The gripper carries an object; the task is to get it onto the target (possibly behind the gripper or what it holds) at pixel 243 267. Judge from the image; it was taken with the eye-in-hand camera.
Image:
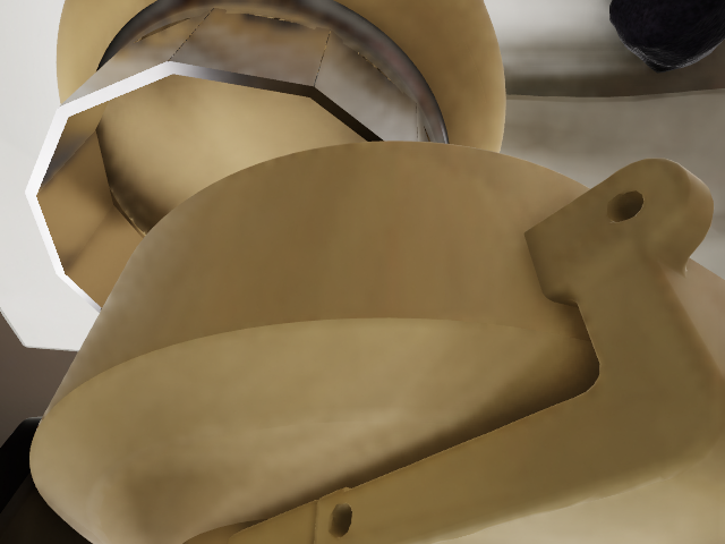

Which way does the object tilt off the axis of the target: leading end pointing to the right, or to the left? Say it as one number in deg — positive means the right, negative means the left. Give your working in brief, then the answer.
Leading end at (387, 374)
10 mm back along its center line: (387, 446)
If it were straight, that would be at (386, 446)
The difference has a component of 1.3 px to the right
At about 8.35 px/mm, that's 1.3 / 8.35 = 0.2 mm
Its rear end leans asin(0.2 / 10) = 1° that way, so its leading end points to the left
Answer: -1
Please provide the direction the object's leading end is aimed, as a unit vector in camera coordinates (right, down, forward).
[0.04, -0.70, 0.72]
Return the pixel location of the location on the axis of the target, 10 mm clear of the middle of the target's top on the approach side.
(227, 316)
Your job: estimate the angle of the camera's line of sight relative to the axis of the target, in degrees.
46°
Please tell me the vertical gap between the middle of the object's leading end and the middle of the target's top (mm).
17.0 mm
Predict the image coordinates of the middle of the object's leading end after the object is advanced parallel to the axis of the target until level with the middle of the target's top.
(389, 283)
